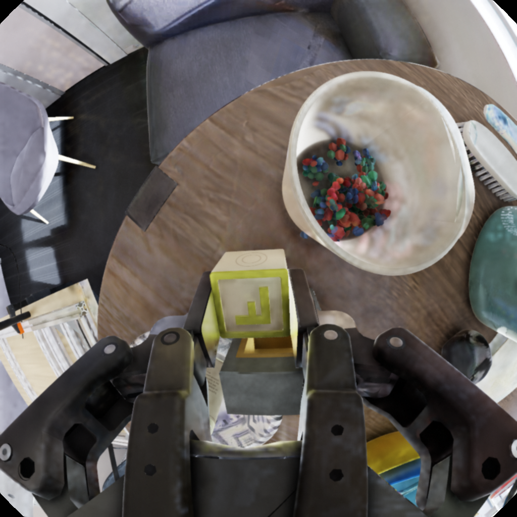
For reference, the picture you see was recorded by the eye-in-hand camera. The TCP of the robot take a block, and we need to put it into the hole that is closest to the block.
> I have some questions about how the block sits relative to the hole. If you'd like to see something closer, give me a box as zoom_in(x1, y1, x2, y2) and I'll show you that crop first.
zoom_in(100, 210, 320, 430)
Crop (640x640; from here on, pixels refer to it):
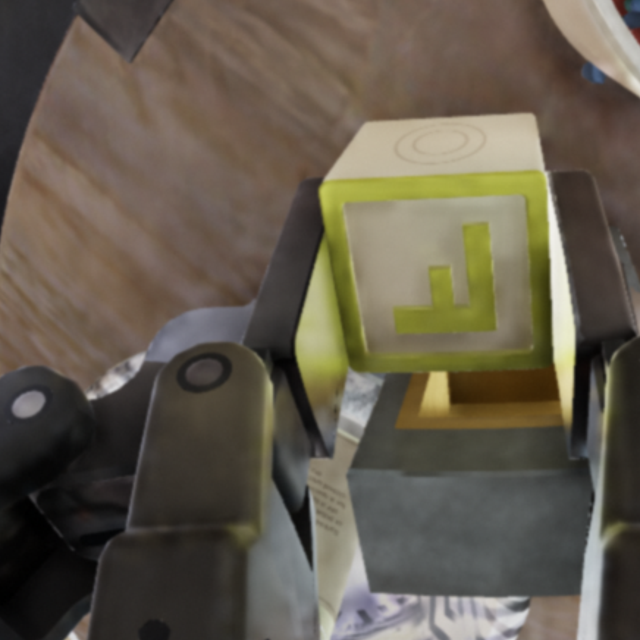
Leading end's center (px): (457, 316)
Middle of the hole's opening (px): (519, 365)
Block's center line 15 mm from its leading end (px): (450, 231)
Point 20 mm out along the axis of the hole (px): (513, 255)
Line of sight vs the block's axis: 59 deg
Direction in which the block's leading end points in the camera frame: [0.07, 0.96, 0.28]
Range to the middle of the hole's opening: 12.0 cm
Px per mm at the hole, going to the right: 5.9
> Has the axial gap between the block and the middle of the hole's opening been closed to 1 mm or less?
No
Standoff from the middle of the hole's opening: 11.4 mm
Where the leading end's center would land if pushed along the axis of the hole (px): (462, 378)
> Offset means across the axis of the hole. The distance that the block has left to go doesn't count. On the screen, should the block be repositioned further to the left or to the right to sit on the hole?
It should be repositioned further to the right.
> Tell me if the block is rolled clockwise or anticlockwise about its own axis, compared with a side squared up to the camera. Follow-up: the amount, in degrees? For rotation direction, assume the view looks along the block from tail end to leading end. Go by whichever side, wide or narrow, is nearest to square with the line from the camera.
6 deg clockwise
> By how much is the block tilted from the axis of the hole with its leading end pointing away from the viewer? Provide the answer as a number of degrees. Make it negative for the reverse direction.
6
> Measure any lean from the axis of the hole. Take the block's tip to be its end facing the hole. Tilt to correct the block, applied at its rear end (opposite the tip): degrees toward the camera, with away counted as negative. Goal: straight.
-6°
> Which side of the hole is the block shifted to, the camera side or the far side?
The camera side, 3.4 mm.
